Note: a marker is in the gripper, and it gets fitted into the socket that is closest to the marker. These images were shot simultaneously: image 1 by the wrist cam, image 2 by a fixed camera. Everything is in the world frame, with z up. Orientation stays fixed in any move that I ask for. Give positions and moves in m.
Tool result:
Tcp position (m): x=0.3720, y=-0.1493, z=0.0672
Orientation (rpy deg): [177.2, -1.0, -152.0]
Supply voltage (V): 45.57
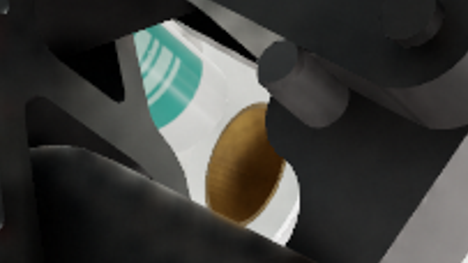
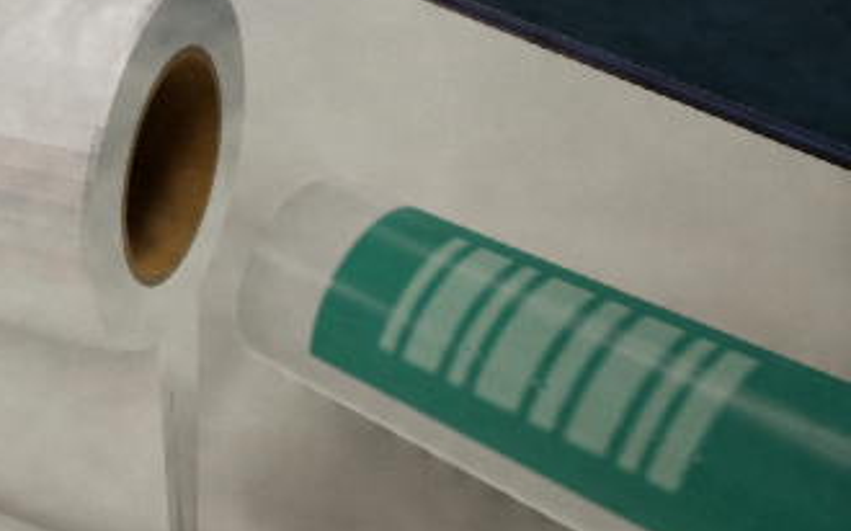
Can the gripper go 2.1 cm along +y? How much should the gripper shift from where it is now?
x=0.0000, y=0.0210, z=0.0000
